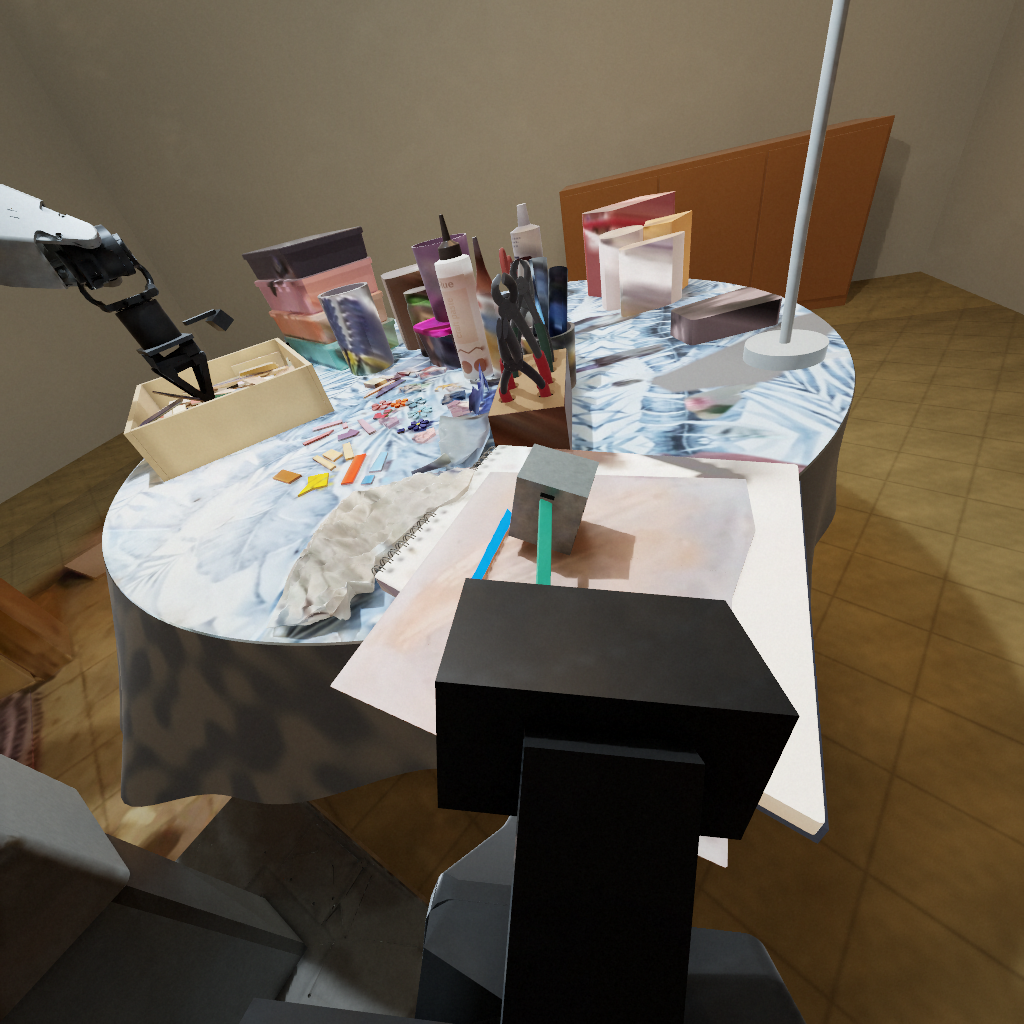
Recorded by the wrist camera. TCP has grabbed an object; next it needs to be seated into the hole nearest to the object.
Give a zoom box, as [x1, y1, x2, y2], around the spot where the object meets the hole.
[490, 450, 590, 550]
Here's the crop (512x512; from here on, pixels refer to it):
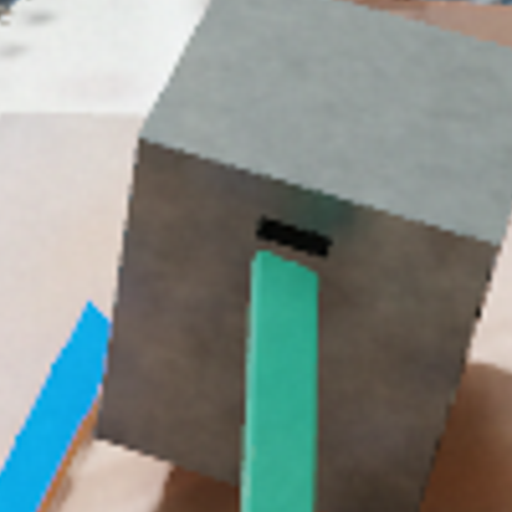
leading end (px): (285, 265)
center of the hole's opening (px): (293, 237)
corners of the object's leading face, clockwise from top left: (258, 247), (319, 269), (311, 282), (250, 261)
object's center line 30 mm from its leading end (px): (280, 420)
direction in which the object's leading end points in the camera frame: [0.08, -0.66, 0.75]
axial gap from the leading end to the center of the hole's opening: 0.4 cm
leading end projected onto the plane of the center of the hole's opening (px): (292, 248)
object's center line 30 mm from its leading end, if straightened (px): (221, 414)
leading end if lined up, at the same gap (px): (285, 255)
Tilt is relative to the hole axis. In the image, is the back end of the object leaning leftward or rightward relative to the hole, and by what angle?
Rightward, 14°
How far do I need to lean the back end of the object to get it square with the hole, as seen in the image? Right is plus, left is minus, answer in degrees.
-14°
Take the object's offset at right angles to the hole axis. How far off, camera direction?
2 mm too far from the camera.
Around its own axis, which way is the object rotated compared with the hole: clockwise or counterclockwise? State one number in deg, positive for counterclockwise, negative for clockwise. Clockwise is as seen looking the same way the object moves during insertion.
-15
